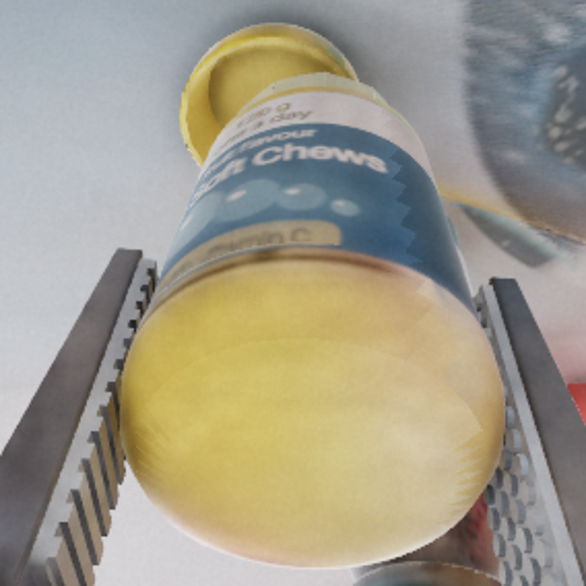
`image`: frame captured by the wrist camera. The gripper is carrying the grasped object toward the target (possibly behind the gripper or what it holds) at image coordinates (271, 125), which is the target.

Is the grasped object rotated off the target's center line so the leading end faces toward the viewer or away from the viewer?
away
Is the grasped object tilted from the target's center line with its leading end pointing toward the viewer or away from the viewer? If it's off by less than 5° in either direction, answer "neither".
away
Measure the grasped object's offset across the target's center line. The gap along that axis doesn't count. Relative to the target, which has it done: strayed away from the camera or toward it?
toward
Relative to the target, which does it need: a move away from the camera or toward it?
away
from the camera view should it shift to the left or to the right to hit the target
to the left
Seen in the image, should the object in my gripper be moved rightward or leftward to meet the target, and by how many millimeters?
Leftward, 15 mm
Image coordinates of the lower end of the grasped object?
(317, 157)
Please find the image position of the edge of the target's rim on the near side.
(277, 44)
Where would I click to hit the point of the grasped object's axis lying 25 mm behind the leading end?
(316, 199)
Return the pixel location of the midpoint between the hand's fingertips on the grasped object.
(312, 297)
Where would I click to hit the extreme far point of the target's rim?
(267, 194)
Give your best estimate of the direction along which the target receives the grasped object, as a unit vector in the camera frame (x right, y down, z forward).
[0.04, -0.59, 0.81]
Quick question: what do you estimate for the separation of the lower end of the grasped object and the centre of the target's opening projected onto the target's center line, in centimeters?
1.9
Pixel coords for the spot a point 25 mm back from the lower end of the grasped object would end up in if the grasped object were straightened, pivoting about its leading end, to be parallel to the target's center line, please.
(315, 207)
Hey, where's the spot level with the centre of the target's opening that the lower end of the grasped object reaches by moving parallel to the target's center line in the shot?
(318, 125)
